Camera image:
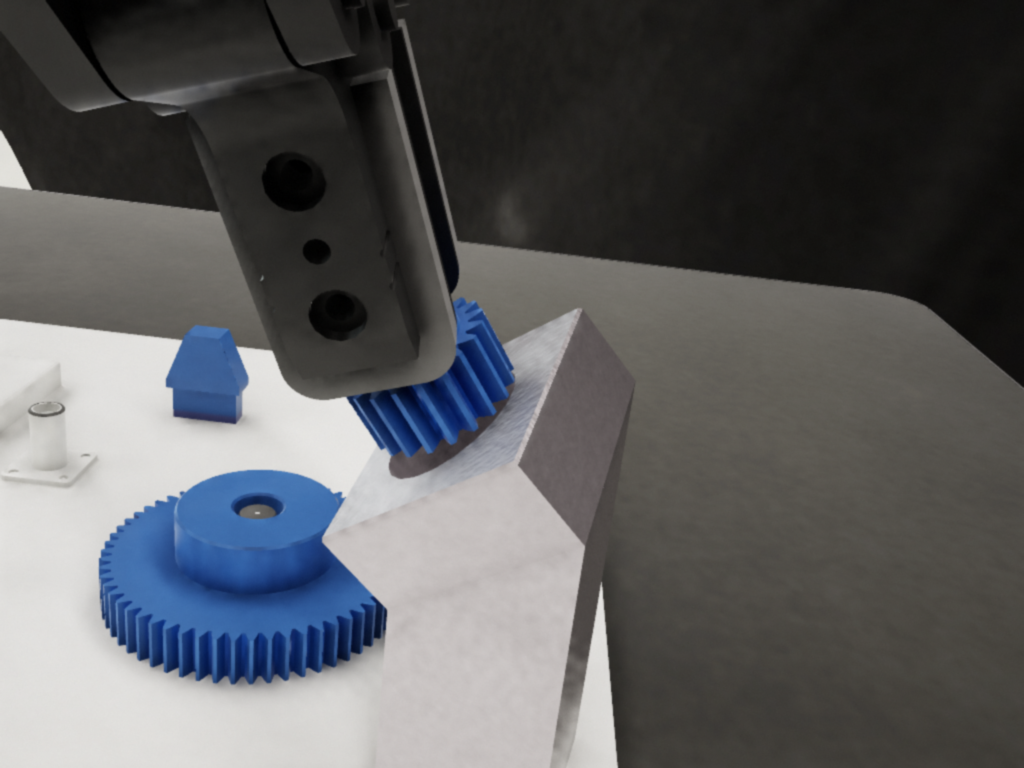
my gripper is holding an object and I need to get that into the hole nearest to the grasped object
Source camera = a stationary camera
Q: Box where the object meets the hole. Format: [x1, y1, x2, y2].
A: [360, 290, 660, 590]
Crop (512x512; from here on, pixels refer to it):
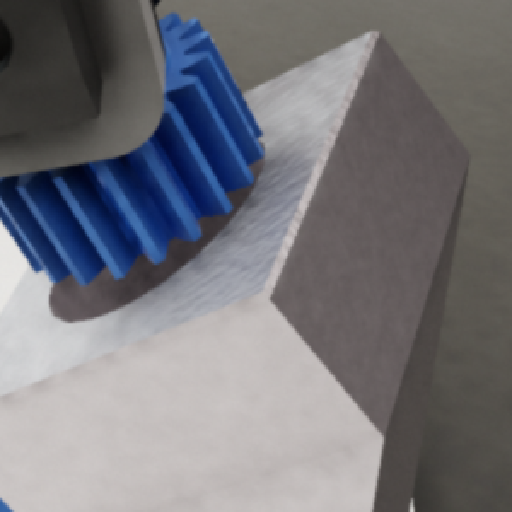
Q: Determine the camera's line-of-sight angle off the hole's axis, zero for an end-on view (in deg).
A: 69.8 degrees
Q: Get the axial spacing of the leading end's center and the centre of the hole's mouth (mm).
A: 4.1 mm
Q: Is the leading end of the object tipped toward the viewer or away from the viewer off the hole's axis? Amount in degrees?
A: Away, 9.8 degrees
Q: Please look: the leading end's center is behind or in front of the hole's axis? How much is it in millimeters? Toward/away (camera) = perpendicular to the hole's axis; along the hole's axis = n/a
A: In front, 3.5 mm
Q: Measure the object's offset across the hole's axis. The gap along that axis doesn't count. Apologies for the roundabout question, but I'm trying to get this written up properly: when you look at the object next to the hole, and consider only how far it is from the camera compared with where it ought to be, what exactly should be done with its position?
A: Move it farther from the camera
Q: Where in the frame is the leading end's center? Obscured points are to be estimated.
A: [143, 193]
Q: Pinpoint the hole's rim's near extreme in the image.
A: [187, 263]
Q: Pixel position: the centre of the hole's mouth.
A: [155, 224]
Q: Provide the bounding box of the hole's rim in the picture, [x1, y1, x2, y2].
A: [49, 134, 264, 322]
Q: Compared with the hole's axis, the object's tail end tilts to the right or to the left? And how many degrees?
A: Right, 7.5 degrees
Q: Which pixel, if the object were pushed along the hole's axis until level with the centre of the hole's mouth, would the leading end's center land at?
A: [173, 228]
